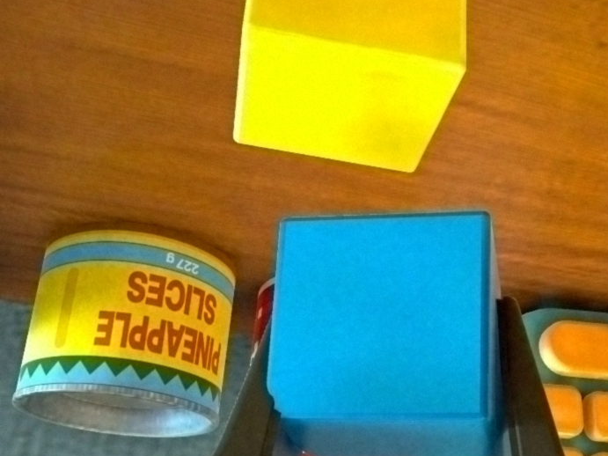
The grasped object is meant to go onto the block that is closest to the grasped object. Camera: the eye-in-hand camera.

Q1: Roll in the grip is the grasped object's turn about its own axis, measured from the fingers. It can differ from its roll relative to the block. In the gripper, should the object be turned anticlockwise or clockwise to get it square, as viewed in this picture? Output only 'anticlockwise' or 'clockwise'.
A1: clockwise
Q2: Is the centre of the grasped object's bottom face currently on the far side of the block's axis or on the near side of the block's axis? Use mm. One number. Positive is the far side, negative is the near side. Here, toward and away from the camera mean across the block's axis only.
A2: 10
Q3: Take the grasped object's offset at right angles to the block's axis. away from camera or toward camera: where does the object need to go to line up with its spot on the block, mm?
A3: toward camera, 10 mm
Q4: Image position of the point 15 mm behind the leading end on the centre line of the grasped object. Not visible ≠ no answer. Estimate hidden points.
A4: x=395, y=347
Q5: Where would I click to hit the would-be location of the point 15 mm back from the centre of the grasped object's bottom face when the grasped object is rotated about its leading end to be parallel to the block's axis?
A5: x=395, y=346
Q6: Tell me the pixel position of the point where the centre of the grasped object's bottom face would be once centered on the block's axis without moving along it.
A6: x=332, y=219
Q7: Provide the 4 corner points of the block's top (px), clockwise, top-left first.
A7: x=241, y=24, x=468, y=69, x=417, y=176, x=230, y=145
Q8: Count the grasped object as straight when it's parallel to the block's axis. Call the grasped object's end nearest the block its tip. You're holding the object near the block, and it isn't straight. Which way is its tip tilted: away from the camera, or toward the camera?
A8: toward
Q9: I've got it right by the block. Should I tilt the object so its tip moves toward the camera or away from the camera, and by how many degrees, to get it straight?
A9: Tip away from the camera, 1.8°
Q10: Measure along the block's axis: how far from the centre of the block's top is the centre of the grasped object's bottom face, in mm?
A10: 18 mm
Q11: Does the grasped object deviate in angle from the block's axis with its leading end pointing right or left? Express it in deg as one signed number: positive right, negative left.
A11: 0.2
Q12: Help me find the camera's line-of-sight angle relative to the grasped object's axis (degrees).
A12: 65.4
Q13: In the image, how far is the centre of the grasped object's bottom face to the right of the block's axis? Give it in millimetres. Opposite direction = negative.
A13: 10
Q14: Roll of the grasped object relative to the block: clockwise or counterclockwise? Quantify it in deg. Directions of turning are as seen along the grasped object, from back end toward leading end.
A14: 21.9 deg counterclockwise
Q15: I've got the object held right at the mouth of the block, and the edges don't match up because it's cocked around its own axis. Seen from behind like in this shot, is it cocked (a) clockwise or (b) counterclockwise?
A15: b
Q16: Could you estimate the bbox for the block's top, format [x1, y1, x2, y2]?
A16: [230, 24, 468, 176]
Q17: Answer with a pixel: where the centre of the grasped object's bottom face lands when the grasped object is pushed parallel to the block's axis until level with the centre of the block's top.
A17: x=404, y=151
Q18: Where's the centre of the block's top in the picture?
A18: x=341, y=110
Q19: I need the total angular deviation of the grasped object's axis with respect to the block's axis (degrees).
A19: 1.8
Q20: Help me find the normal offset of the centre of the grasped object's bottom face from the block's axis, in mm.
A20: 14
